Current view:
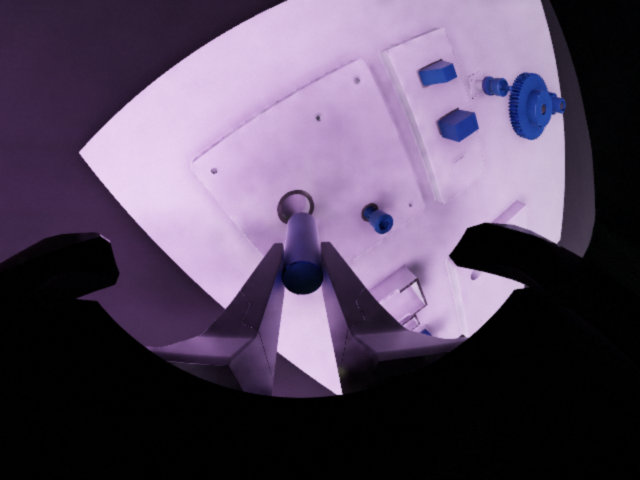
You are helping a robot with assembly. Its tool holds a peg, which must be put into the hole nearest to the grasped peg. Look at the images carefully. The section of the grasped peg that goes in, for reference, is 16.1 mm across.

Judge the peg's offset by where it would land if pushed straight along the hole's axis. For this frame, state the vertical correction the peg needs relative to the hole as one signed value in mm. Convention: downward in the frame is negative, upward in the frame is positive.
+4.6 mm
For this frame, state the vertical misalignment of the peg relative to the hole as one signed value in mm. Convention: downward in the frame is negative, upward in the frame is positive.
-4.6 mm
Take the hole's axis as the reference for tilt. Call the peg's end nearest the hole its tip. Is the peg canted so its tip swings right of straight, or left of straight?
Right
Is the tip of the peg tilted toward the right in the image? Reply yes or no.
yes
